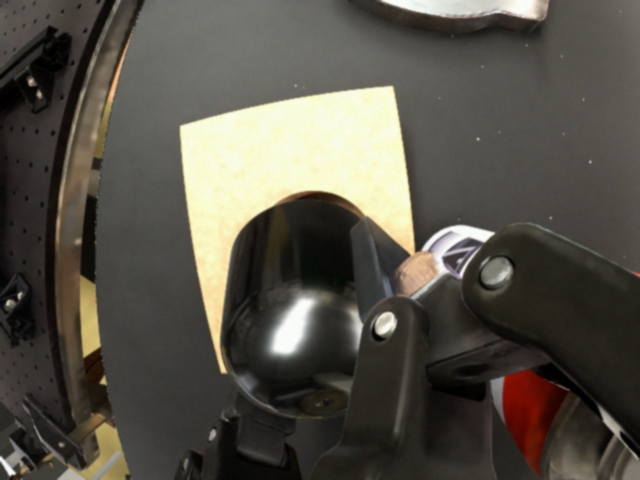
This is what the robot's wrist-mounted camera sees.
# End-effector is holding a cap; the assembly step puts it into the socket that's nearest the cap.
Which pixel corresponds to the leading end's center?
[304, 265]
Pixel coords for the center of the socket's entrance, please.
[313, 256]
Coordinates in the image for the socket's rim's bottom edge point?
[313, 316]
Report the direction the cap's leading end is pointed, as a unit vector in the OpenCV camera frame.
[-0.12, -0.57, 0.82]
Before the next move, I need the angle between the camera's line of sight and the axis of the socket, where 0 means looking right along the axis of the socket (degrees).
13°
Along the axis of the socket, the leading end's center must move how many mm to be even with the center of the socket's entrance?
Hard to tell from nearly end-on: probably 11 to 25 mm. A look from the side would settle it.
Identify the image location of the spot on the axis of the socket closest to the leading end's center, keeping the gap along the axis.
[305, 266]
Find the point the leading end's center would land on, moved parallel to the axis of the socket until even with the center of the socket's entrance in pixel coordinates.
[312, 255]
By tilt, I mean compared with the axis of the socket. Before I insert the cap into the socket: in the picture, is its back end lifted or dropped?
Dropped
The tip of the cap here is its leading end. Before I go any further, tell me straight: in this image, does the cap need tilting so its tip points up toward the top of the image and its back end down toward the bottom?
No
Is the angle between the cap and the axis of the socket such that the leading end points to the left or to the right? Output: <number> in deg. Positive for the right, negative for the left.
-12
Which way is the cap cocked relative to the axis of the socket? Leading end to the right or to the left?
Left
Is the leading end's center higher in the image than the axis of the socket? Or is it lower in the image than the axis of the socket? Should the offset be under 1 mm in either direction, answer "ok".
ok
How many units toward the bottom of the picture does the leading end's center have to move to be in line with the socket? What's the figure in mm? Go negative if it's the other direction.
0
